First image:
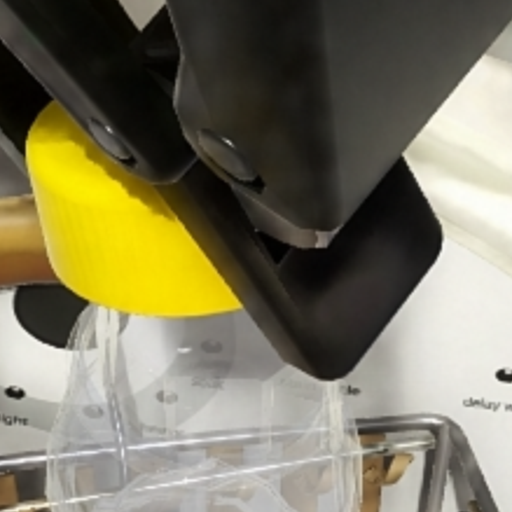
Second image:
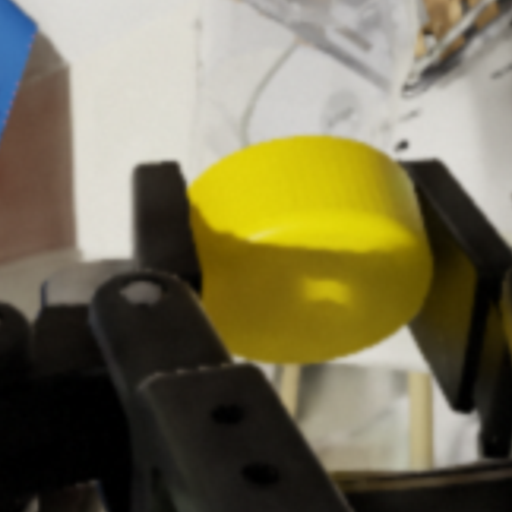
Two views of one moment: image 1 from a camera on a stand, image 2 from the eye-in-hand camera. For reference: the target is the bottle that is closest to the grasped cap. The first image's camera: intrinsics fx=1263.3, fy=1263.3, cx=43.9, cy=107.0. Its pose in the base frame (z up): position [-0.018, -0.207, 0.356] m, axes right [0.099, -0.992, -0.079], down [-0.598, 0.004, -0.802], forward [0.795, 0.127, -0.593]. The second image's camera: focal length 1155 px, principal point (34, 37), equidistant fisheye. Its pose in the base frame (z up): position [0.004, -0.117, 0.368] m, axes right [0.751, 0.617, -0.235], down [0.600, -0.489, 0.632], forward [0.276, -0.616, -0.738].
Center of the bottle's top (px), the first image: (218, 296)
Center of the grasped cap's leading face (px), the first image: (196, 229)
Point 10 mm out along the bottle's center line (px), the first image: (218, 233)
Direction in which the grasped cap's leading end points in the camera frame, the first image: [0.19, 0.89, 0.42]
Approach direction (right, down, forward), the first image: [0.08, 0.80, 0.59]
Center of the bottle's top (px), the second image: (280, 172)
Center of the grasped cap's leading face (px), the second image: (295, 216)
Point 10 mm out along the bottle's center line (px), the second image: (274, 221)
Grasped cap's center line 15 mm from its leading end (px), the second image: (310, 300)
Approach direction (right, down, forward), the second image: [0.23, -0.63, 0.74]
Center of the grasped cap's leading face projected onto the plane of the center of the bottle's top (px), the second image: (300, 171)
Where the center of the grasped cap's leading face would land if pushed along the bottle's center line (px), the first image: (197, 285)
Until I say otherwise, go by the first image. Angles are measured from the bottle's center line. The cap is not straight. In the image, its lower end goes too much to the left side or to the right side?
right
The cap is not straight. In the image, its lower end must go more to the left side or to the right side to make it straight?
left
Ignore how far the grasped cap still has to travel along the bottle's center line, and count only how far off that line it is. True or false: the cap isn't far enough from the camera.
False
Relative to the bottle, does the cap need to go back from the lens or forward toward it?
Forward toward the lens, 1.7 mm.
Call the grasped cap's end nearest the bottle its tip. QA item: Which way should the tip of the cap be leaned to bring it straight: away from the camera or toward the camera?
The tip should be leaned 11° away from the camera.
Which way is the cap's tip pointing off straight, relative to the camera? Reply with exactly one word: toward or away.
toward
